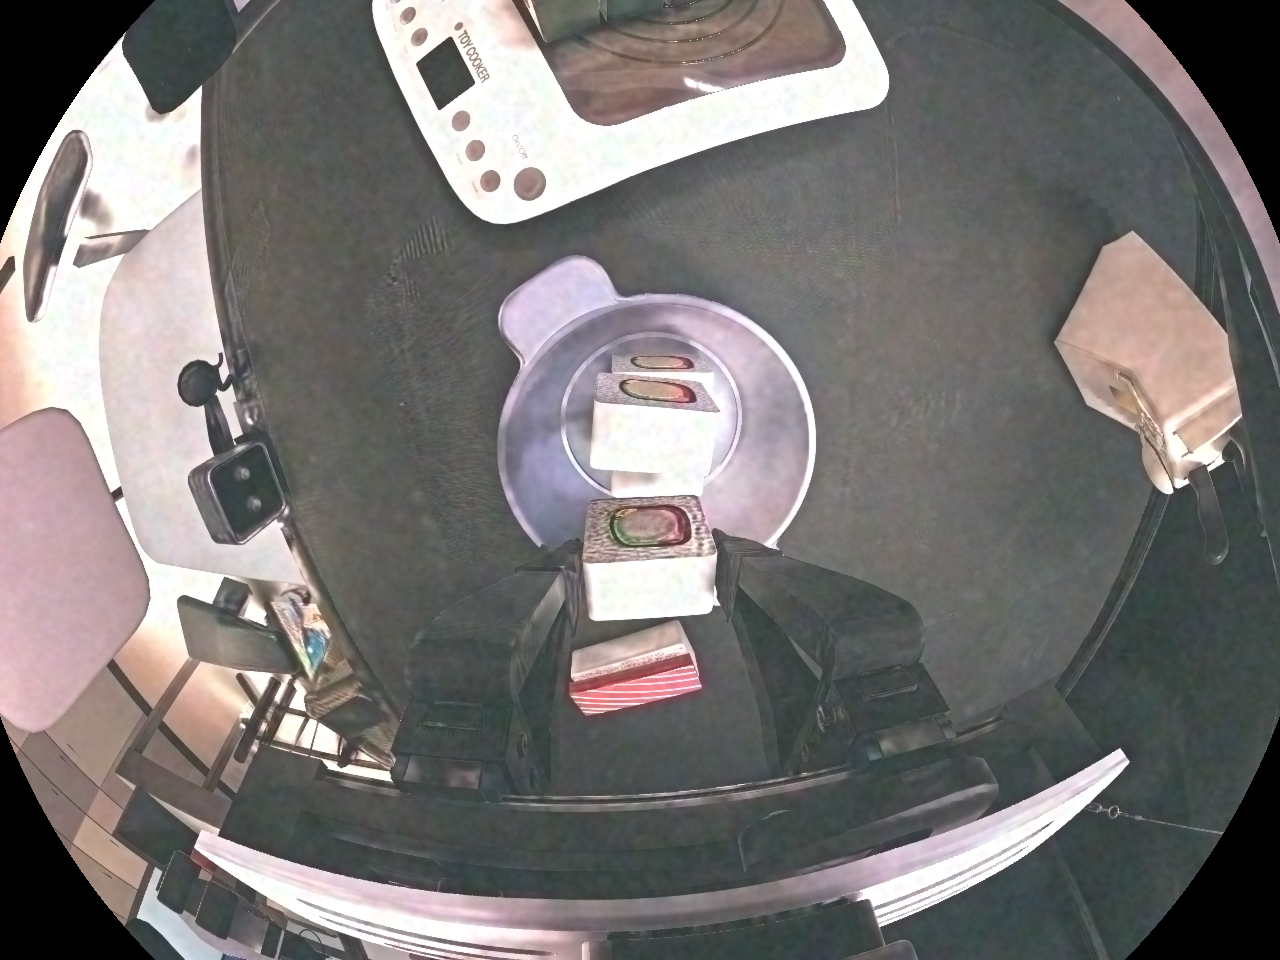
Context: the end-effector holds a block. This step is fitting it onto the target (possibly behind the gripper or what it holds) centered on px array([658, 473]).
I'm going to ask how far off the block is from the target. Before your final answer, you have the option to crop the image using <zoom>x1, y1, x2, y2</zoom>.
<zoom>530, 390, 770, 630</zoom>
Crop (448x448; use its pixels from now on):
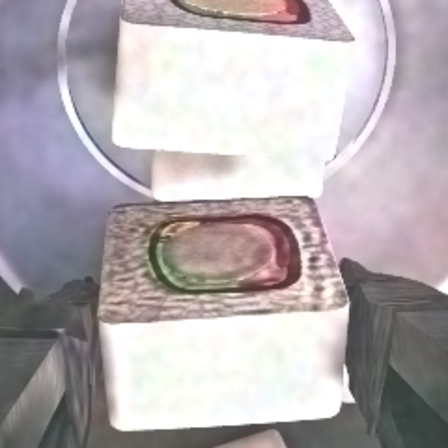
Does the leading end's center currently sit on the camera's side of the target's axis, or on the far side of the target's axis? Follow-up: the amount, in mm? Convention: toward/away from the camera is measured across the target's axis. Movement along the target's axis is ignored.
Far side, 5 mm
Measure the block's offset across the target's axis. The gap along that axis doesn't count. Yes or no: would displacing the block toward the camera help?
Yes
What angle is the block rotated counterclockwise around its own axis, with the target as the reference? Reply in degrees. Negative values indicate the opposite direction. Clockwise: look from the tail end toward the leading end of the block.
1
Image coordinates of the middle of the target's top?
[240, 156]
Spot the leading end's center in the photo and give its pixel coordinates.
[212, 248]
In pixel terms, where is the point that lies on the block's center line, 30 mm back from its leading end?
[225, 346]
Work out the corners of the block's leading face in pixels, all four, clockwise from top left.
[110, 203], [311, 194], [307, 289], [118, 299]
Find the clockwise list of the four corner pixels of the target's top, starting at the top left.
[152, 110], [328, 107], [322, 198], [155, 203]
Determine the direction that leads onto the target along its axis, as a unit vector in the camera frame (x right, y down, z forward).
[-0.06, -0.45, 0.89]
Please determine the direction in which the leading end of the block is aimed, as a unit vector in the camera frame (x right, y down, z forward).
[-0.06, -0.44, 0.90]
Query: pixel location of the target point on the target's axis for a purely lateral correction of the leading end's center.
[253, 216]
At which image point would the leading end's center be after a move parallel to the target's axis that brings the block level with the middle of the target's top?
[204, 185]
